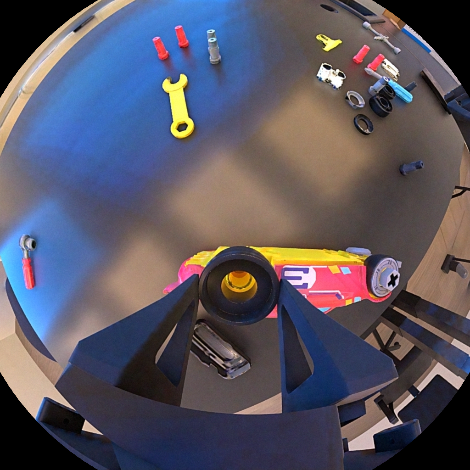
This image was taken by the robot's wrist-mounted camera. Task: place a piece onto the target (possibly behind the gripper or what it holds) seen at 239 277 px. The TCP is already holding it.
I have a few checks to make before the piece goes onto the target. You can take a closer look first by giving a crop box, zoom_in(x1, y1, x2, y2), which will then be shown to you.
zoom_in(180, 220, 290, 330)
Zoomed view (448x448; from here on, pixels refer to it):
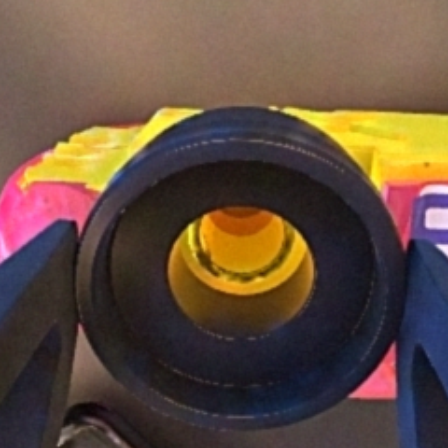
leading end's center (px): (243,235)
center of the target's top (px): (242,234)
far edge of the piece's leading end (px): (245,350)
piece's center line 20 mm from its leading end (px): (239,289)
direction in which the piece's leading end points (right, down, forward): [0.05, -0.16, 0.99]
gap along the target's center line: 16.7 mm
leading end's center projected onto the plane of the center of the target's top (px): (242,210)
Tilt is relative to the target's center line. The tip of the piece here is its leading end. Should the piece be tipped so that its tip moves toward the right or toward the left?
Its tip should move toward the left.
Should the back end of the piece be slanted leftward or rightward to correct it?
It should be slanted rightward.
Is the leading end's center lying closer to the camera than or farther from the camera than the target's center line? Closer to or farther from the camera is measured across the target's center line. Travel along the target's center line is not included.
closer
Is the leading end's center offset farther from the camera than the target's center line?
no
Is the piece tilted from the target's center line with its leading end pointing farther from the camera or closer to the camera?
closer
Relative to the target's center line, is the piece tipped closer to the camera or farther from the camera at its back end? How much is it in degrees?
farther, 6.1°
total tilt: 6.3°
